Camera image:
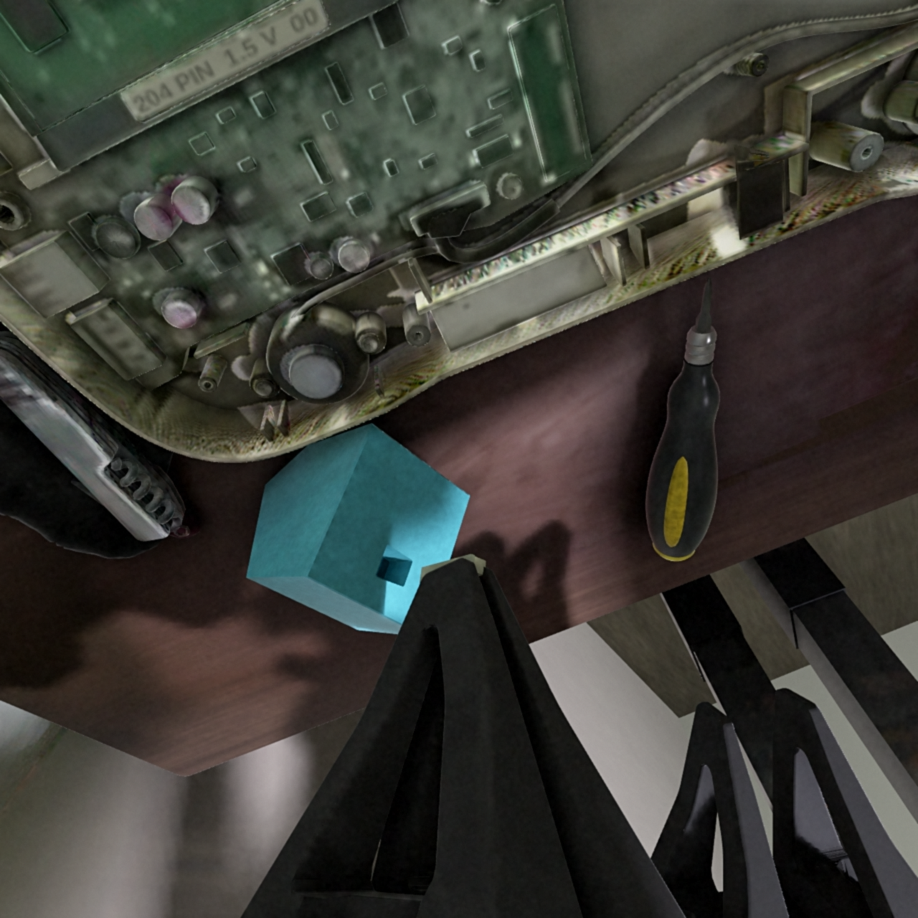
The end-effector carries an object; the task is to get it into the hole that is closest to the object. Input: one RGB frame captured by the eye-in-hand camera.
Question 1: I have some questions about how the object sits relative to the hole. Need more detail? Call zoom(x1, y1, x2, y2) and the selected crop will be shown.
zoom(340, 500, 510, 670)
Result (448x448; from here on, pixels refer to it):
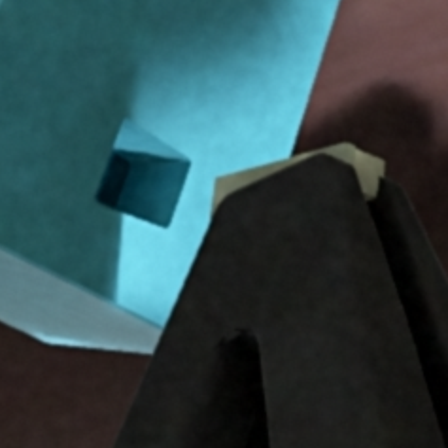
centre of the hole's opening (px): [145, 178]
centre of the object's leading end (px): [231, 205]
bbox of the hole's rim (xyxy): [95, 118, 190, 228]
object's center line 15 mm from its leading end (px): [343, 178]
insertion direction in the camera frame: [-0.69, 0.16, 0.71]
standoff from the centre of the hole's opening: 16.9 mm
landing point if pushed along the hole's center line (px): [122, 207]
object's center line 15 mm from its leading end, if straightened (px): [346, 204]

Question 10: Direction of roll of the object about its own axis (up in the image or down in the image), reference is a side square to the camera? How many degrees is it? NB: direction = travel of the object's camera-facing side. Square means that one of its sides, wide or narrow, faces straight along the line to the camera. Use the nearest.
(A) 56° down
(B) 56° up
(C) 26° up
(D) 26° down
C

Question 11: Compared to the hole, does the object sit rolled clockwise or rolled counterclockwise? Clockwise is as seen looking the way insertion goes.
counterclockwise

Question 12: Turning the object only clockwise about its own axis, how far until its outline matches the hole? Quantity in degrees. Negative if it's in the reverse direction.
8

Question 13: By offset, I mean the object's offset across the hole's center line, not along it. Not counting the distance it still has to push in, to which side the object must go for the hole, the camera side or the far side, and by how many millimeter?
To the far side, 2.8 mm.

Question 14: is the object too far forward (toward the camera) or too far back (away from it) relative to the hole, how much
too far forward, 2.8 mm

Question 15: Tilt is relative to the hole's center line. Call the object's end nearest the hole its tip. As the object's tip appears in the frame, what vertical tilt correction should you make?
Tip tilted up

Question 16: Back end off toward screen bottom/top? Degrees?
Toward screen top, 8°
